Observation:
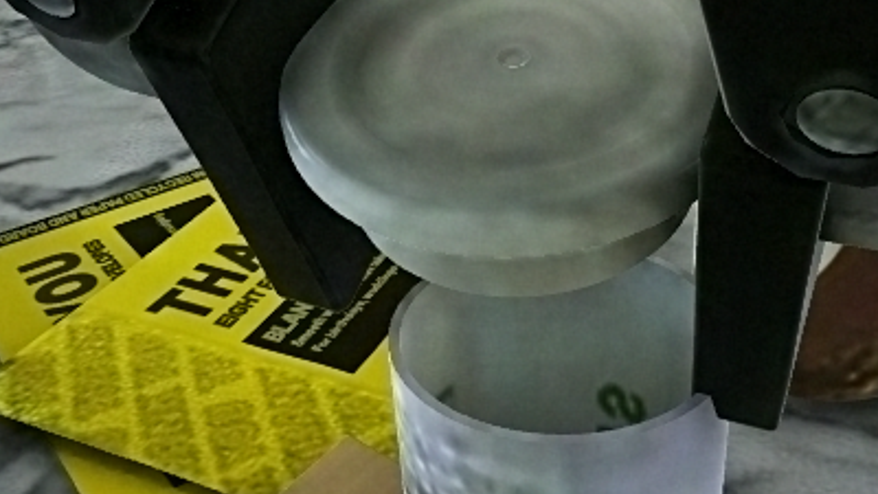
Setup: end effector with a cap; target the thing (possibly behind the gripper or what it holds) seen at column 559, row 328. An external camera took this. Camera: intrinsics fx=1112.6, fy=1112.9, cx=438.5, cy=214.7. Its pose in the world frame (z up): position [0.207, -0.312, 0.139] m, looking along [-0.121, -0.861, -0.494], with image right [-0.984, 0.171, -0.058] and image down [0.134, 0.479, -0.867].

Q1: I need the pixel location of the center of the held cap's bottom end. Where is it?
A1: (521, 167)
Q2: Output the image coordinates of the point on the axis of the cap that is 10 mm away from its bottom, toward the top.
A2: (514, 66)
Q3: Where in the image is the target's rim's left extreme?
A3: (398, 329)
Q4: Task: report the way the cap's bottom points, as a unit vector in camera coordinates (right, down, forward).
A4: [0.10, 0.71, 0.69]
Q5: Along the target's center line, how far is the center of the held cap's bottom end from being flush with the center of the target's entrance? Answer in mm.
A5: 15.9 mm
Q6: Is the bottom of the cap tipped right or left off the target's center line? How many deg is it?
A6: Right, 2°
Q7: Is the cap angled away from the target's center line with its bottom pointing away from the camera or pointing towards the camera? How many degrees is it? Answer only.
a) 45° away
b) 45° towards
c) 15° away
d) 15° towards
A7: c
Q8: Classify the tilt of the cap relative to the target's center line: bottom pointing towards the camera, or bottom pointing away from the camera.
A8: Away
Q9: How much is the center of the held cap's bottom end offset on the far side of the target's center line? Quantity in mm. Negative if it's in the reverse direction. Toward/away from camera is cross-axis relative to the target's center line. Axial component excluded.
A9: -0.3
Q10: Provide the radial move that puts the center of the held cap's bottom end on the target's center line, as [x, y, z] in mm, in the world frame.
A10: [-2.9, 0.4, 0.0]
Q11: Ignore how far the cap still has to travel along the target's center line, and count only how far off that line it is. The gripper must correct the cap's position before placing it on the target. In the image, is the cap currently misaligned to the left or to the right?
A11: To the left
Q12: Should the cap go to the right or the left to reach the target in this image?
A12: The right
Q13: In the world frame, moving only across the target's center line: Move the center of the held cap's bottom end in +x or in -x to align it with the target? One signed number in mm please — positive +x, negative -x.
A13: -2.9
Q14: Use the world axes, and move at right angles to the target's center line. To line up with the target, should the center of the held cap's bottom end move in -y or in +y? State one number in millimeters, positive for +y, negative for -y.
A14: 0.4
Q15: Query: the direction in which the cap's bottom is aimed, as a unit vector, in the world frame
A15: [-0.09, -0.24, -0.97]
